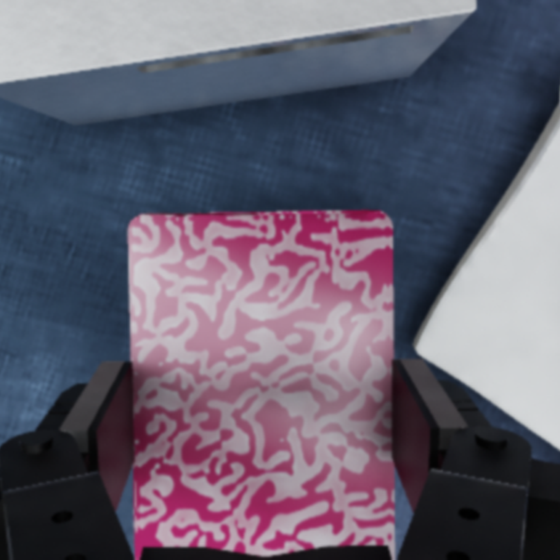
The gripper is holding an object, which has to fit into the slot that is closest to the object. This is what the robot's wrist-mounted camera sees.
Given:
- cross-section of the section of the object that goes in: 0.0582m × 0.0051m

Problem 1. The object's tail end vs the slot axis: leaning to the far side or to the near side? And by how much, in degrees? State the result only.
Near side, 1°
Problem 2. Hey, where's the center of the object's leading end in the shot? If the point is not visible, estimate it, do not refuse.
[260, 210]
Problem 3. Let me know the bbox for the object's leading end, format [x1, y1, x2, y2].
[130, 209, 389, 212]
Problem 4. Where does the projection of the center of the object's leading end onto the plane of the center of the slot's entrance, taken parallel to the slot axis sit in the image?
[239, 54]
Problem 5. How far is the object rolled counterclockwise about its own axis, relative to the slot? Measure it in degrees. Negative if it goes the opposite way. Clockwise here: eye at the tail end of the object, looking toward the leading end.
-3
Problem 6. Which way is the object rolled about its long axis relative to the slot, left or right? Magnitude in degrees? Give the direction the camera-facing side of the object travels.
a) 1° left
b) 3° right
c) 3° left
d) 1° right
b
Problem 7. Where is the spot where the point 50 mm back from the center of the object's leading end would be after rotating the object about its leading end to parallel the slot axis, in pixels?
[290, 432]
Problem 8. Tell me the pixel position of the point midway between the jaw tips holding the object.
[262, 406]
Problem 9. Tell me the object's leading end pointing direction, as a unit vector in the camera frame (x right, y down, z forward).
[-0.01, -1.00, -0.06]
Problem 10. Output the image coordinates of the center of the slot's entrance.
[274, 49]
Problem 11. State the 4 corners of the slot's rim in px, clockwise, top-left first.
[134, 66], [416, 24], [410, 33], [141, 73]
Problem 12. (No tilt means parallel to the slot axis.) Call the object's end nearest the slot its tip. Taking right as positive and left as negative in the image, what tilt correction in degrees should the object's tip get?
-7°
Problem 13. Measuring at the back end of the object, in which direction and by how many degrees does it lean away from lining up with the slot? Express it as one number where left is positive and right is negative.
+7°
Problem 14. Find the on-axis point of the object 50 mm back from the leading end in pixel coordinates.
[262, 435]
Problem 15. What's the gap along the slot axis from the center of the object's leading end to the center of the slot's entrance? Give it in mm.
34.1 mm
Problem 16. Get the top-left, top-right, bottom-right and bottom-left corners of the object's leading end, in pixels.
[130, 212], [134, 212], [385, 209], [389, 209]
